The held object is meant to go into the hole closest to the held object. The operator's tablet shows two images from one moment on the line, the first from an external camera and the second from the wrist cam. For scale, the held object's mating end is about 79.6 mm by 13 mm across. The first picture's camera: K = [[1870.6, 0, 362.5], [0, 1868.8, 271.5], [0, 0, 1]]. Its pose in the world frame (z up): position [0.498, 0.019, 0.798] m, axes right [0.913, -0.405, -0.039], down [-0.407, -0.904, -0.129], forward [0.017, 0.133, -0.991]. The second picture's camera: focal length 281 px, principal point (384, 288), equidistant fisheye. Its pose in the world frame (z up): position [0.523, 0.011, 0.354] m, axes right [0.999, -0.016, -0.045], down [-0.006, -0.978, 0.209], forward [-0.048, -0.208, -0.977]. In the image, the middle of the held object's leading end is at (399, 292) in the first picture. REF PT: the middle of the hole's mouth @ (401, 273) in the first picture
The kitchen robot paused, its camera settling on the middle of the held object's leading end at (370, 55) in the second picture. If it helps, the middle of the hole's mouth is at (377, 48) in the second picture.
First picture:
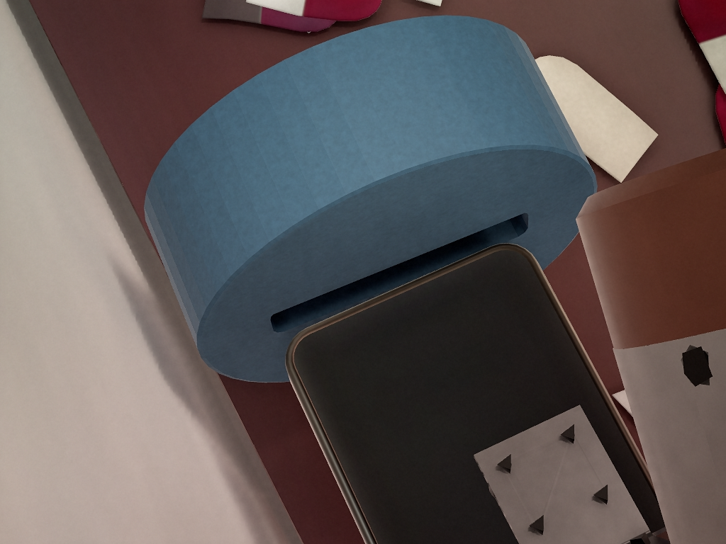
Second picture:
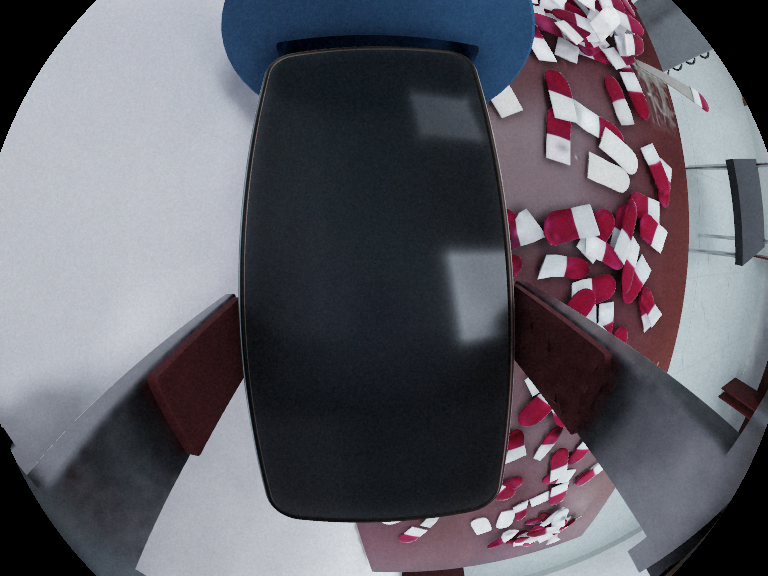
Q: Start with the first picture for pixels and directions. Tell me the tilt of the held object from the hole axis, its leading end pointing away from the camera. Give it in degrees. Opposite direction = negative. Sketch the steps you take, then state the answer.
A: If it were straight, the held object would be seen about 68° from end-on
It's seen about 69° from end-on
Its back end leans 69 - 68 = 1° away from the camera, so its leading end points toward the camera
Final answer: -1

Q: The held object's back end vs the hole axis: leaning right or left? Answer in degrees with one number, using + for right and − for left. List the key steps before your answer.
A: Leading end at (399, 292)
30 mm back along its center line: (443, 379)
If it were straight, that would be at (440, 380)
The difference has a component of 2.9 px right
At about 3.49 px/mm, that's 2.9 / 3.49 = 0.8 mm
Its back end leans asin(0.8 / 30) = 2° that way, so its leading end points left
Final answer: 2

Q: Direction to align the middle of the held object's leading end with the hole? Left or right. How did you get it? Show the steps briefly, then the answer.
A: Leading end at (399, 292), hole at (401, 273)
Gap along the axis ≈ 5.4 mm
Pushed straight in, it lands at (392, 276)
Its miss has a component of 9.0 px left
Scale that way ≈ 3.4 px/mm
Offset = 9.0 / 3.4 = 2.6 mm
Final answer: Right
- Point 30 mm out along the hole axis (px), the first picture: (441, 360)
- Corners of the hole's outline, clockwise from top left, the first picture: (269, 316), (528, 211), (527, 232), (274, 335)
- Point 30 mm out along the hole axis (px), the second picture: (377, 97)
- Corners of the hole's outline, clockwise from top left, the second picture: (274, 43), (480, 46), (470, 70), (283, 67)
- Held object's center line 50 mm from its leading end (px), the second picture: (372, 157)
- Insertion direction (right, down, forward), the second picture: [0.00, -1.00, 0.06]
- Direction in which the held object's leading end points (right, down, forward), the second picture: [-0.03, -1.00, 0.04]
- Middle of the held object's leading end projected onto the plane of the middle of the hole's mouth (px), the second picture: (370, 47)

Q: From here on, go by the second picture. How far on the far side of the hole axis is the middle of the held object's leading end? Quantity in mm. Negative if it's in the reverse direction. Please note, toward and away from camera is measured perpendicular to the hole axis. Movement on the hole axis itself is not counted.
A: -0.5
